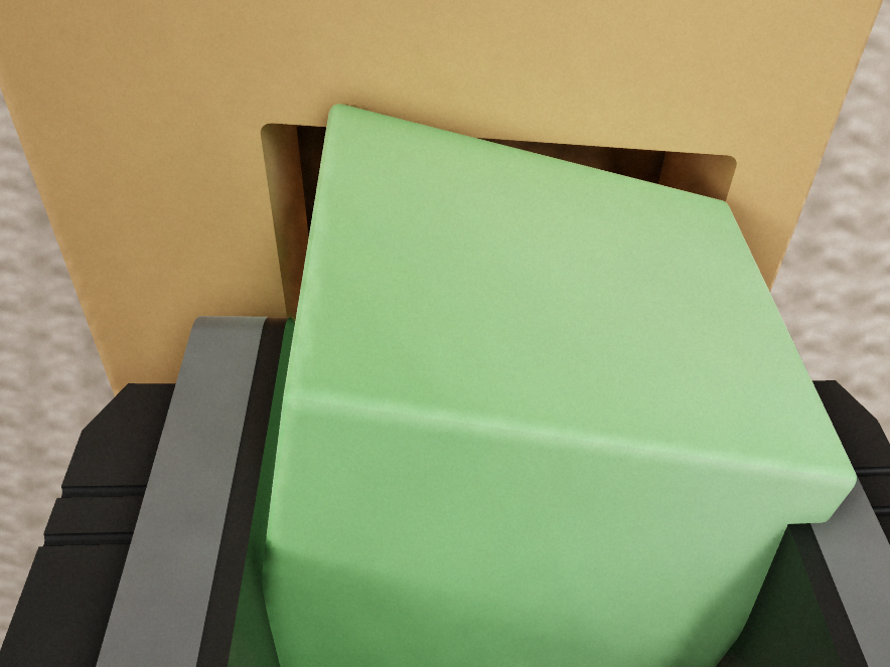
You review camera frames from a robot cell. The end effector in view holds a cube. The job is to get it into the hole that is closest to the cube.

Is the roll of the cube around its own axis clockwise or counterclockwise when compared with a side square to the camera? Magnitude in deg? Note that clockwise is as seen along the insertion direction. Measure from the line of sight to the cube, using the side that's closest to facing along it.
clockwise, 19°
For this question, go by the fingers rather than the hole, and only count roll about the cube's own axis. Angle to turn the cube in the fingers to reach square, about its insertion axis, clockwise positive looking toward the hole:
-12°
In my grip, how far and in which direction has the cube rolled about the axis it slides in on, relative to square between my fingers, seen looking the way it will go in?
12° clockwise
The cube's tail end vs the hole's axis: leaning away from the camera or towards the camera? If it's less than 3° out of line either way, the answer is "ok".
towards
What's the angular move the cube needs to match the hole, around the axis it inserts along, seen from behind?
11 degrees counterclockwise
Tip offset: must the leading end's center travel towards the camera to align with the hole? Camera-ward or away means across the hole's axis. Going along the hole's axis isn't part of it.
no
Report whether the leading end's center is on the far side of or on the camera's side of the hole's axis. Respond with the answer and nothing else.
camera's side
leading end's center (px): [494, 316]
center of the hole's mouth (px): [496, 322]
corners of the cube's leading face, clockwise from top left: [331, 97], [730, 199], [604, 463], [289, 420]
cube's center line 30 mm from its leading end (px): [518, 552]
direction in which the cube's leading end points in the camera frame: [-0.14, -0.71, 0.69]
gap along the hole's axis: 1.7 mm
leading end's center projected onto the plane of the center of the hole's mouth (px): [493, 305]
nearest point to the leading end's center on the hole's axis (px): [497, 333]
